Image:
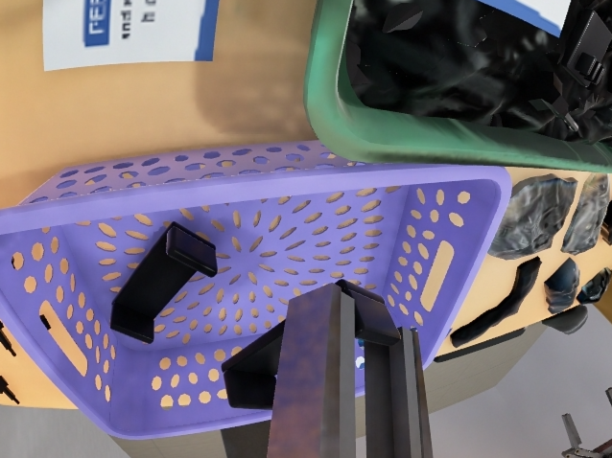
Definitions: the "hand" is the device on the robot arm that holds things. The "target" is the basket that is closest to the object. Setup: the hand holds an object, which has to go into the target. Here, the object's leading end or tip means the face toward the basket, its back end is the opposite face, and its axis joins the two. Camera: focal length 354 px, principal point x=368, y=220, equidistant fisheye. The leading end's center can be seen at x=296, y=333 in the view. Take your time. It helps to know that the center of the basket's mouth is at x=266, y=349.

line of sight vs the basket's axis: 57°
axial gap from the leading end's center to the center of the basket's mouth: 7.7 mm
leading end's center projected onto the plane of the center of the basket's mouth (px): x=291, y=320
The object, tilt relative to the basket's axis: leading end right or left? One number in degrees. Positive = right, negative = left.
2
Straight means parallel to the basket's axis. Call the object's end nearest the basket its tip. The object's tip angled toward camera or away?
toward
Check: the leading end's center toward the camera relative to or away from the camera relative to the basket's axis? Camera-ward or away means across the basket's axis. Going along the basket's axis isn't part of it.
toward
